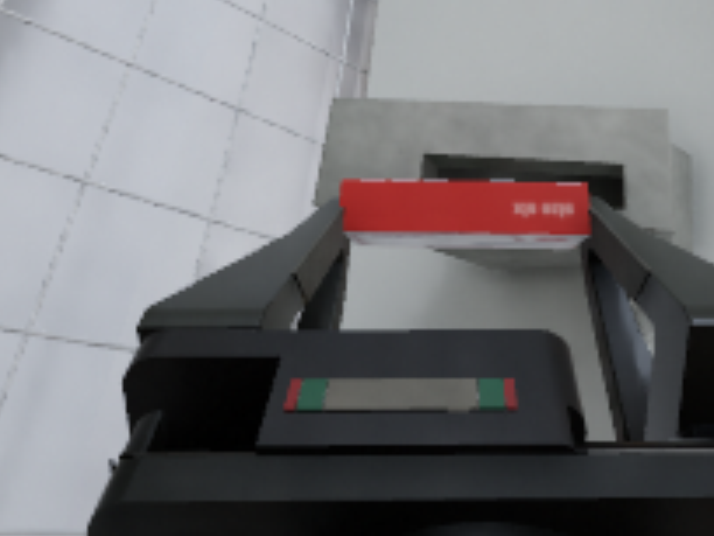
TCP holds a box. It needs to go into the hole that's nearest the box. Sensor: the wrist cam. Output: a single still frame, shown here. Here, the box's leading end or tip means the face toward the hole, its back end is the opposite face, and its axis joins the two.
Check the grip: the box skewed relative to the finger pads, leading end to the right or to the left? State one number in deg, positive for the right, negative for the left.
1

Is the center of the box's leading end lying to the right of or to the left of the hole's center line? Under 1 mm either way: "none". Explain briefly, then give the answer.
Leading end at (464, 225), hole at (519, 180)
Gap along the axis ≈ 7.2 mm
Pushed straight in, it lands at (468, 228)
Its miss has a component of 51.7 px to the left
Scale that way ≈ 3.1 px/mm
Offset = 51.7 / 3.1 = 16.7 mm
Answer: Left

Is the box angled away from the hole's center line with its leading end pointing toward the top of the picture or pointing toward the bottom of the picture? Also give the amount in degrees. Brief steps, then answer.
Leading end at (464, 225)
30 mm back along its center line: (464, 210)
If it were straight, that would be at (443, 209)
The difference has a component of 1.3 px toward the bottom of the picture
At about 3.92 px/mm, that's 1.3 / 3.92 = 0.3 mm
Its back end leans asin(0.3 / 30) = 1° that way, so its leading end points toward the top of the picture
Answer: 1 degree up

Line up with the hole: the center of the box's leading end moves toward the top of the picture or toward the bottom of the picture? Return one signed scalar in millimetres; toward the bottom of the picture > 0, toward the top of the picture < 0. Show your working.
Leading end at (464, 225), hole at (519, 180)
Gap along the axis ≈ 7.2 mm
Pushed straight in, it lands at (468, 228)
Its miss has a component of 46.4 px toward the bottom of the picture
Scale that way ≈ 3.3 px/mm
Offset = 46.4 / 3.3 = 14.1 mm
Answer: -14.1

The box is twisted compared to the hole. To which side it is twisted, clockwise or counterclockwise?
Counterclockwise

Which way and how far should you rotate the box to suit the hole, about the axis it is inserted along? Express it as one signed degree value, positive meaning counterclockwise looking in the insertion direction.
-4°

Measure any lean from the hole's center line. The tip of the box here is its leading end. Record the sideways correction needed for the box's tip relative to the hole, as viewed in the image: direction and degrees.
Right, 11°

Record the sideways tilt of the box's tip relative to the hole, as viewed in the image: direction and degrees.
Left, 11°
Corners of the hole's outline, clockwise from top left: (422, 153), (624, 163), (625, 209), (417, 195)
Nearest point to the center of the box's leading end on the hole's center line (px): (516, 175)
